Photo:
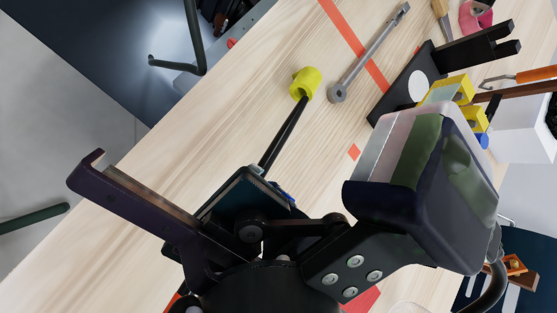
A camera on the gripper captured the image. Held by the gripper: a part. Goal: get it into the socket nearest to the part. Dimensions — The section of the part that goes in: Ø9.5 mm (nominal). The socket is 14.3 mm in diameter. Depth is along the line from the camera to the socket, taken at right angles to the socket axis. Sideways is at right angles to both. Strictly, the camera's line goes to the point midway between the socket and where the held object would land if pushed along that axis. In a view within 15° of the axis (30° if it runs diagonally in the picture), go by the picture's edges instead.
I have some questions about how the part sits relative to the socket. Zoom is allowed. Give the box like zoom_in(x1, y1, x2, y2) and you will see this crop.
zoom_in(250, 50, 350, 150)
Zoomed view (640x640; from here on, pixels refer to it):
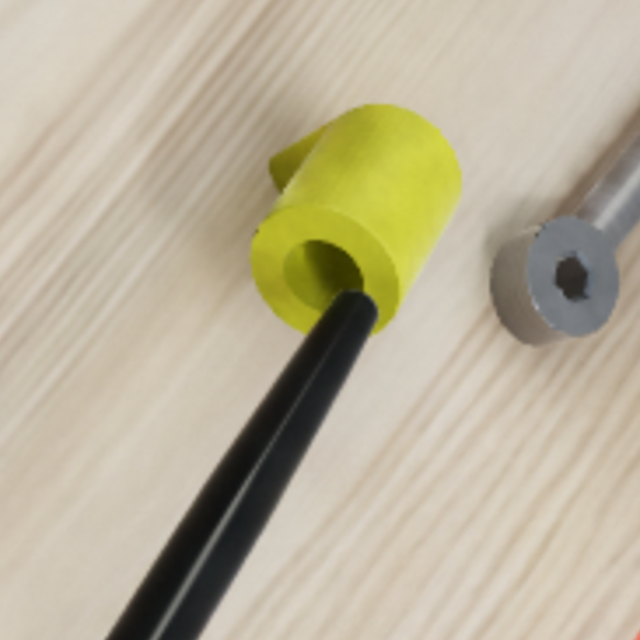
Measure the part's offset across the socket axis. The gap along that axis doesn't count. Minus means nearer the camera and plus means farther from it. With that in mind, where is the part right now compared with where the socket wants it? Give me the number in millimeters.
-4 mm
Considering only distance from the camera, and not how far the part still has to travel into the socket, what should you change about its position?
Move it farther from the camera
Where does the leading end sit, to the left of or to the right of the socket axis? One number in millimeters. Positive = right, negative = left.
7
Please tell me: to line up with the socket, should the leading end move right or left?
left
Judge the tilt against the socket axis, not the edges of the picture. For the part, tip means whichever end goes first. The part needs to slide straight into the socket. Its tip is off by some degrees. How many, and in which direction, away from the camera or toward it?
5 degrees, toward the camera.
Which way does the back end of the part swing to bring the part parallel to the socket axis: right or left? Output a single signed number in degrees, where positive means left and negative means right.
0
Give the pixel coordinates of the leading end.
[360, 302]
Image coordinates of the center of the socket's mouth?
[323, 277]
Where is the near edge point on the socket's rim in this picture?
[341, 247]
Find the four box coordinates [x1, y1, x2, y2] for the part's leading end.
[338, 283, 382, 321]
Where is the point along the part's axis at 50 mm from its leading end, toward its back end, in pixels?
[223, 524]
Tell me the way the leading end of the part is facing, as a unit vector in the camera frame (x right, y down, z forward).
[0.45, -0.77, 0.45]
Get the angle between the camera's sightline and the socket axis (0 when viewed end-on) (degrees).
42°
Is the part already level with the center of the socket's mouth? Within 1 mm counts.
no
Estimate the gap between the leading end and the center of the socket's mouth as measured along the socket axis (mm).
5 mm
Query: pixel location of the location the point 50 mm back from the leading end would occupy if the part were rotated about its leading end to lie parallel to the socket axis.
[235, 509]
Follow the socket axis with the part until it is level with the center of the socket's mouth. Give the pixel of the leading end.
[371, 284]
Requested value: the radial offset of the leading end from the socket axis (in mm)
8 mm
